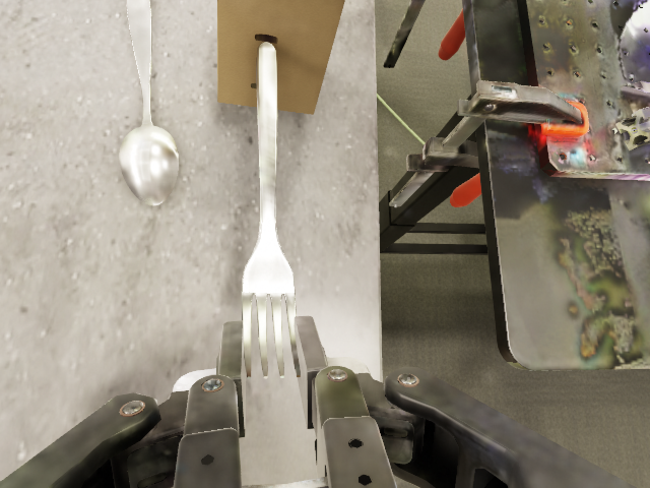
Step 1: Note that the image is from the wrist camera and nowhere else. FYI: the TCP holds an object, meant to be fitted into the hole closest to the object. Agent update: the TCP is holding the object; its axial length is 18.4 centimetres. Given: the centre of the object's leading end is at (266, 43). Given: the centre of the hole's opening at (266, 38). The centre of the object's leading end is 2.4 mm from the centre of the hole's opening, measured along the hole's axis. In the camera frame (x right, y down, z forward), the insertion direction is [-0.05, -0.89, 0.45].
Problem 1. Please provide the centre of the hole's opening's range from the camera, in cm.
26.1 cm
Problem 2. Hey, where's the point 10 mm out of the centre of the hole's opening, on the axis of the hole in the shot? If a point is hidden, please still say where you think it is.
(266, 50)
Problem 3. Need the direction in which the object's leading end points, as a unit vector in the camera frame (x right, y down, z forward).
[-0.07, -0.89, 0.46]
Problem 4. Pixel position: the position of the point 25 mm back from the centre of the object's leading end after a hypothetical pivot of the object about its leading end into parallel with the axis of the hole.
(266, 74)
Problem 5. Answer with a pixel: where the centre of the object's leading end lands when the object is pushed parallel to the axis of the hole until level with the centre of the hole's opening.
(266, 40)
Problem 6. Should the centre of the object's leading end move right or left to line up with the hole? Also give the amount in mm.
0.2 mm left
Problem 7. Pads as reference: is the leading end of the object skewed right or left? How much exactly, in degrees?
2° right
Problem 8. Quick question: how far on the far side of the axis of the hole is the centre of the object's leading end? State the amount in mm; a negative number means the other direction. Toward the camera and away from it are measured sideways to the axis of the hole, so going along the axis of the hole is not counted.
1.5
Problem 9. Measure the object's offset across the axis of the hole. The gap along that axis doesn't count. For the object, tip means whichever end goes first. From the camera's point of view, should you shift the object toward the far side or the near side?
The near side
